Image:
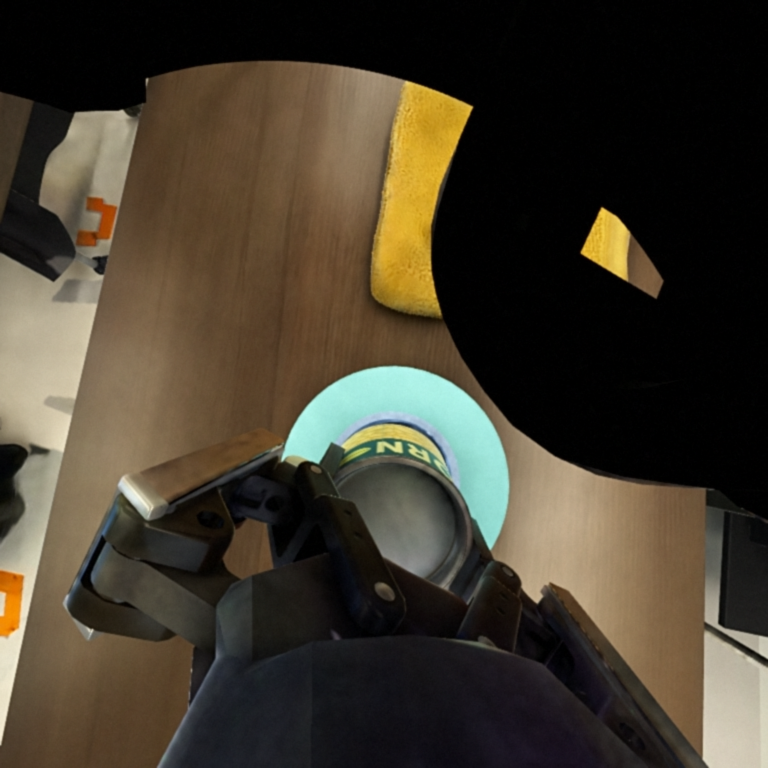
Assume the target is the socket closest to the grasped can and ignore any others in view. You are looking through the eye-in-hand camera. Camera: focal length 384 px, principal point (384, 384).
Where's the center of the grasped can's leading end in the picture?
(388, 481)
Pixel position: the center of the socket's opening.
(390, 479)
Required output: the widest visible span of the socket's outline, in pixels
124
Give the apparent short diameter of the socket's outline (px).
119
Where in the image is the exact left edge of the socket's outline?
(331, 478)
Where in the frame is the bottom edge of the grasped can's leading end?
(388, 536)
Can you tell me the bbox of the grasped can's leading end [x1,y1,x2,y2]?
[329, 423, 447, 536]
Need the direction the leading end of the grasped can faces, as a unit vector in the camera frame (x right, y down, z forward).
[0.01, -0.14, 0.99]
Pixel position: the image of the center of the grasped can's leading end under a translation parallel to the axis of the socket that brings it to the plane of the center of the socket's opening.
(389, 479)
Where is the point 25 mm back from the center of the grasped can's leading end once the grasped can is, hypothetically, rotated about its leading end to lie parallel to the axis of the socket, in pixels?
(383, 487)
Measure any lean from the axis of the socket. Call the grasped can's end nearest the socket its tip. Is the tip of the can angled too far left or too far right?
Too far left
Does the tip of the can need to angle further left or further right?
Further right
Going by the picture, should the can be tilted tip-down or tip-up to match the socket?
tip-down
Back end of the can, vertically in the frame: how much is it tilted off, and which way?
16.2°, down
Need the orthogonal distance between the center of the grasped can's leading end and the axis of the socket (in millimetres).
0.5
